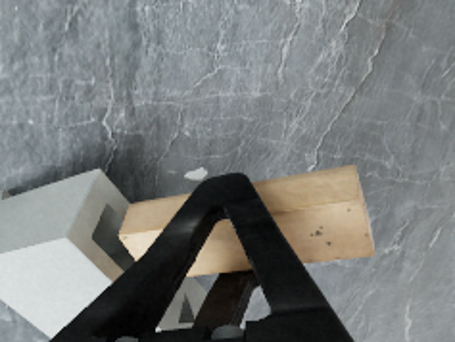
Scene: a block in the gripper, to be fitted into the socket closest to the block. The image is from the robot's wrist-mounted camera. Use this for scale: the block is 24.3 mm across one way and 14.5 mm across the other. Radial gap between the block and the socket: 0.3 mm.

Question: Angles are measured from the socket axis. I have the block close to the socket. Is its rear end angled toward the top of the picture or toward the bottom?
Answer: Bottom
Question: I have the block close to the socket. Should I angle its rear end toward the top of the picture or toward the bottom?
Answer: Top
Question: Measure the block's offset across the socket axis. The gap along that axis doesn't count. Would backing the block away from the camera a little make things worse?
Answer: Yes
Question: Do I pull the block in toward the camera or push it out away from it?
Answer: Pull it in toward the camera, 5.9 mm.
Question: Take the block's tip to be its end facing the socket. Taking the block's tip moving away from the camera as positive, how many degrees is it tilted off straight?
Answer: -6.4°
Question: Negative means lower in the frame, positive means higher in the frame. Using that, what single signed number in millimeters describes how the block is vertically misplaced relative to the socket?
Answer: -1.2 mm
